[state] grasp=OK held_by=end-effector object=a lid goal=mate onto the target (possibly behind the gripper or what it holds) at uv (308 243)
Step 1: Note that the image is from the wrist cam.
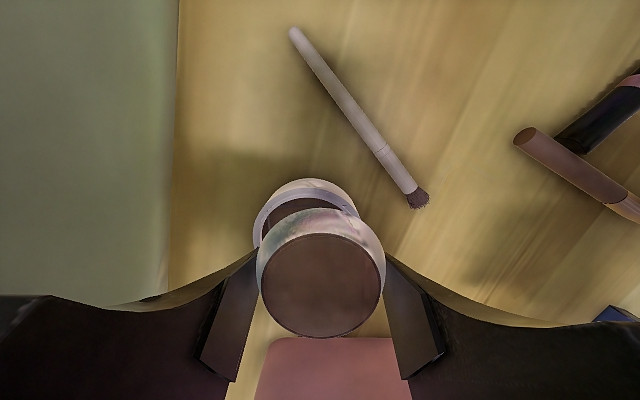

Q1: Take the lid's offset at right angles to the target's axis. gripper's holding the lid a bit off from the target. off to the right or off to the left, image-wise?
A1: to the right
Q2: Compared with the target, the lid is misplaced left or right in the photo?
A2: Right
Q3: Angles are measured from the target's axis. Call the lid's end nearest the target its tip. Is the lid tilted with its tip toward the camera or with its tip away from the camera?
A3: It's tilted 7.1° with its tip away from the camera.
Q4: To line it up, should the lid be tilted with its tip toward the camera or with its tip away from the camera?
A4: Tilt it 7.1° with its tip toward the camera.
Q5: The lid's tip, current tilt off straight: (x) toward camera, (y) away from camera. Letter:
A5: y
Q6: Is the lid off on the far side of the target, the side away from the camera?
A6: Yes
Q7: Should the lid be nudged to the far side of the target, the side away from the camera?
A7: No
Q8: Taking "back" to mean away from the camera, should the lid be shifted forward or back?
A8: forward
